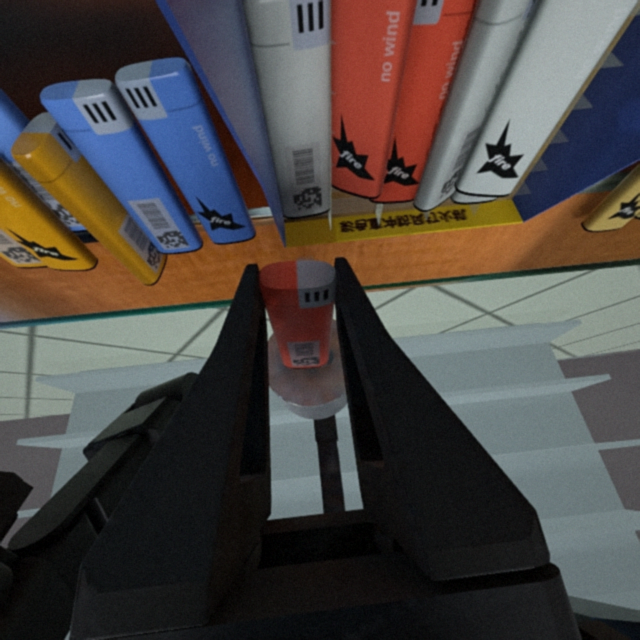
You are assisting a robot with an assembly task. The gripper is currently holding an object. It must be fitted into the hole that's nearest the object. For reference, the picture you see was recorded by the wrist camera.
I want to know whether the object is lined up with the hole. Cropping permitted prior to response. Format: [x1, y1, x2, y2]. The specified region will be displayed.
[220, 250, 350, 380]
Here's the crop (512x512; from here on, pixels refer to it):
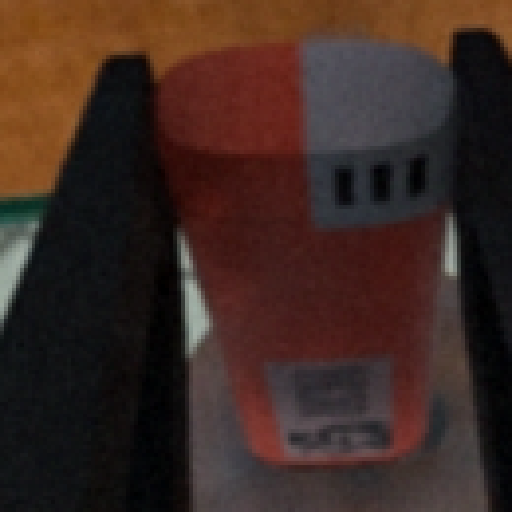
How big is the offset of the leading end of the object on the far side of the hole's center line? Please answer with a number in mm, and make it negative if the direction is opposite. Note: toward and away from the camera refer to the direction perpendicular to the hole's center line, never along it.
-2
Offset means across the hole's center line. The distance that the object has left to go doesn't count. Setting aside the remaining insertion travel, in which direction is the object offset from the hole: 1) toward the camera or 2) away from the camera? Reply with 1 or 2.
1
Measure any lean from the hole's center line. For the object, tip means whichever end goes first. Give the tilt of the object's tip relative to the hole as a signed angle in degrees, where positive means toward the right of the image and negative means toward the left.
-3°
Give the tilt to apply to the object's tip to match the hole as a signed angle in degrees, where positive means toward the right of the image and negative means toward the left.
+3°
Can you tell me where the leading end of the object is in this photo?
[337, 428]
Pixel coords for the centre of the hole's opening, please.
[357, 423]
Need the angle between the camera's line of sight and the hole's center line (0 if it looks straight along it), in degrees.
19 degrees
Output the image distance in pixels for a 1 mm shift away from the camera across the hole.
6.7
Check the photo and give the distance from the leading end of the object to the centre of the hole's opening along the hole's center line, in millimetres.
6 mm
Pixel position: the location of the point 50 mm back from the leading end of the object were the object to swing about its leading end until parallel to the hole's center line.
[293, 271]
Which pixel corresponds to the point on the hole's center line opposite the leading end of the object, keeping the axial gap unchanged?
[354, 410]
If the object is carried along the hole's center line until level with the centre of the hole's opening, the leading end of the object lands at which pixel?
[340, 441]
